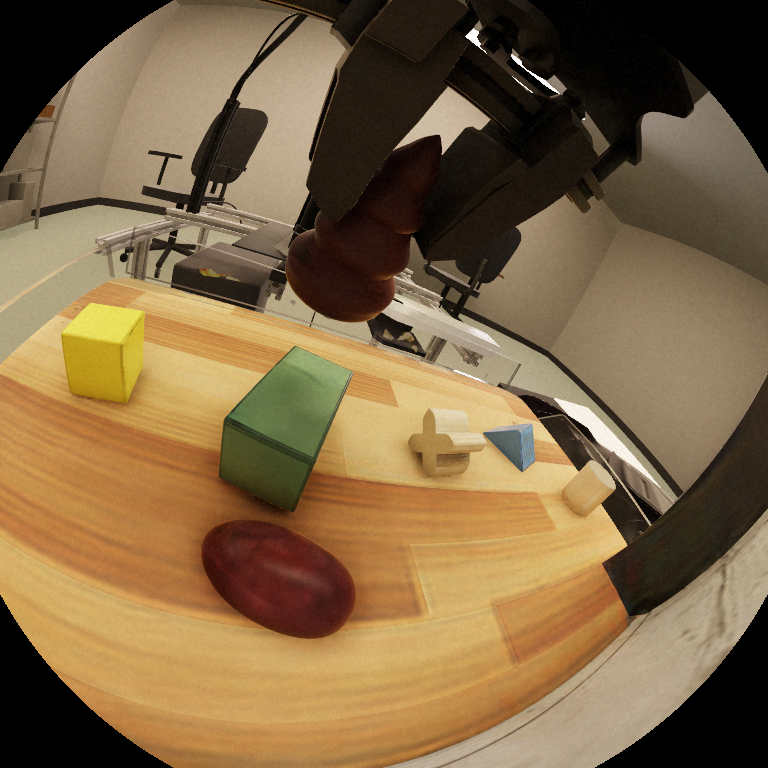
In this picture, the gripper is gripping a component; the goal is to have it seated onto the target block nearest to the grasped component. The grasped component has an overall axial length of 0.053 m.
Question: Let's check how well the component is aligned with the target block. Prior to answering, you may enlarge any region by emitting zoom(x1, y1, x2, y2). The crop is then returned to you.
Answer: zoom(50, 40, 510, 500)
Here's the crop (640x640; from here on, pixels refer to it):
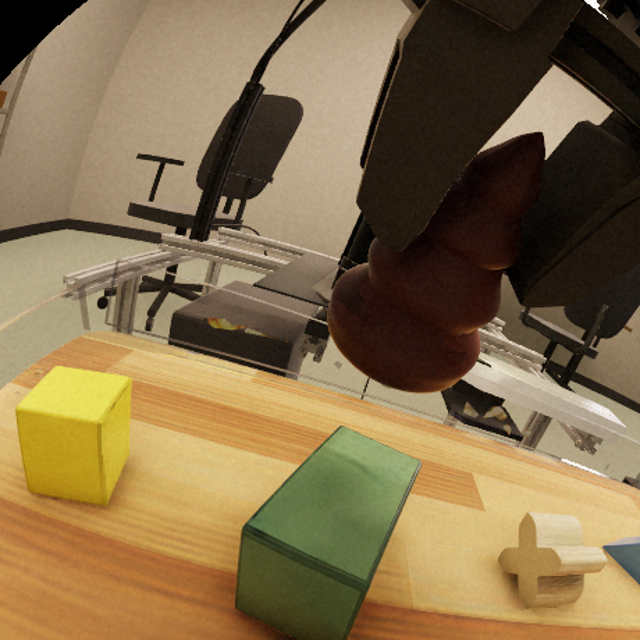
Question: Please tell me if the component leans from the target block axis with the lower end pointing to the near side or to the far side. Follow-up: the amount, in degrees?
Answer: far side, 23°
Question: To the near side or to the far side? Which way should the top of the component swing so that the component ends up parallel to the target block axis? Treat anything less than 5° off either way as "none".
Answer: far side
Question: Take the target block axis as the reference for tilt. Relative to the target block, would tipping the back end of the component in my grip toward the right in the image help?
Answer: No
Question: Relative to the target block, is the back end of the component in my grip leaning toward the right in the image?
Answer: Yes
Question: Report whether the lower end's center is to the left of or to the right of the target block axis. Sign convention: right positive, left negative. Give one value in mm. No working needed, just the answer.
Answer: -2.2
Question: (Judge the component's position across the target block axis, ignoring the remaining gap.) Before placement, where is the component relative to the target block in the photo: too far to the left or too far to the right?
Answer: It's too far to the left.
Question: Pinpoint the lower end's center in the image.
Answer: [393, 343]
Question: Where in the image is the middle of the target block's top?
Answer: [350, 486]
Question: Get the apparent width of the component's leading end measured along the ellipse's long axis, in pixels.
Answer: 137 px
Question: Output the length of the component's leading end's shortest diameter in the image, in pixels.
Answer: 83 px
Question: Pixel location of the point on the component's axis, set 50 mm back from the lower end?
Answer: [532, 144]
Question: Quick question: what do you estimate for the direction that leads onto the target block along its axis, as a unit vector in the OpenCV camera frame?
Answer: [-0.41, 0.79, 0.46]
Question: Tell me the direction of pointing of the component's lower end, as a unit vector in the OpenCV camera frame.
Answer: [-0.52, 0.48, 0.71]
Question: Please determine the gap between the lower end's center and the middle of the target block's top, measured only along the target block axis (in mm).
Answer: 38.8 mm
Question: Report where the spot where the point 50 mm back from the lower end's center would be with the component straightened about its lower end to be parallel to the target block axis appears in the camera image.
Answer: [489, 133]
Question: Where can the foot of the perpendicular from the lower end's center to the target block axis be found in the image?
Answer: [402, 346]
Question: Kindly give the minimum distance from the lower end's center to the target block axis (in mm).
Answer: 2.2 mm
